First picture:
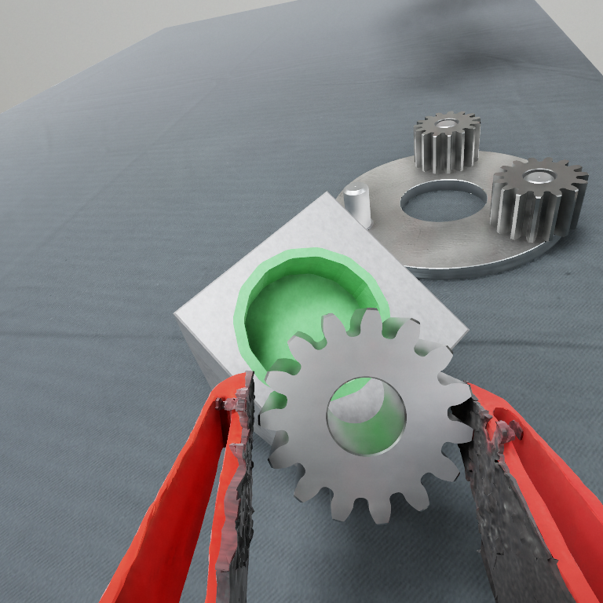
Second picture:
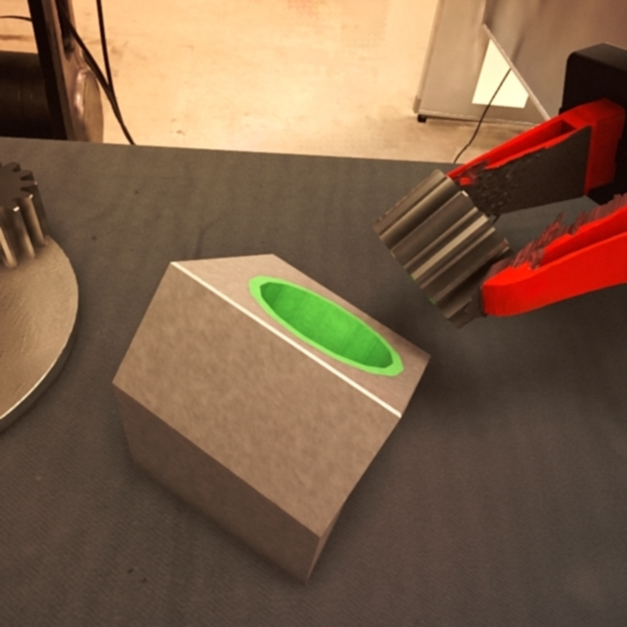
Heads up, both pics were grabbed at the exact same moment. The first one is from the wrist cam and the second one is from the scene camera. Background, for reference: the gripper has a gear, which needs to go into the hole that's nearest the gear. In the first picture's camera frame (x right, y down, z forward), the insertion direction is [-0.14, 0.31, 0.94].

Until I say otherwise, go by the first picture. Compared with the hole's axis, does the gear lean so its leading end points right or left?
Right

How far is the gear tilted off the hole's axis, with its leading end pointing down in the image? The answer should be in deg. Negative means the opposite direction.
-16.5

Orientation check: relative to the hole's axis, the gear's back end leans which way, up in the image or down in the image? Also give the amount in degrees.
Down, 16.5°

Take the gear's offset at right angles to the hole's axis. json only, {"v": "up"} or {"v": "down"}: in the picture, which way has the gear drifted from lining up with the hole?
{"v": "down"}

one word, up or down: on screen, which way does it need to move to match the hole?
up

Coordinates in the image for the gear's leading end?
(354, 393)

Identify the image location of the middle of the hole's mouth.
(314, 320)

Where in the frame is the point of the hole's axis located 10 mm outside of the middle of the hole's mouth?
(320, 311)

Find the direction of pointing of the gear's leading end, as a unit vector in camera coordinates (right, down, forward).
[0.03, 0.03, 1.00]

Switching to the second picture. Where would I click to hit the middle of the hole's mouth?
(327, 322)

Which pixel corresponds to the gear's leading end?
(415, 277)

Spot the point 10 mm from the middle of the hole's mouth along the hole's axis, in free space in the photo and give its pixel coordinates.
(344, 293)

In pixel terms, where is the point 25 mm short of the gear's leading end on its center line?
(480, 224)

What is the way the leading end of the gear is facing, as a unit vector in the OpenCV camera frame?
[-0.74, 0.63, 0.23]

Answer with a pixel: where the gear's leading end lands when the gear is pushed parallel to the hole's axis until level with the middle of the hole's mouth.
(379, 334)

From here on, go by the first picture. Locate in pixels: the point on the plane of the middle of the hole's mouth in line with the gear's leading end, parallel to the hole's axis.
(335, 401)
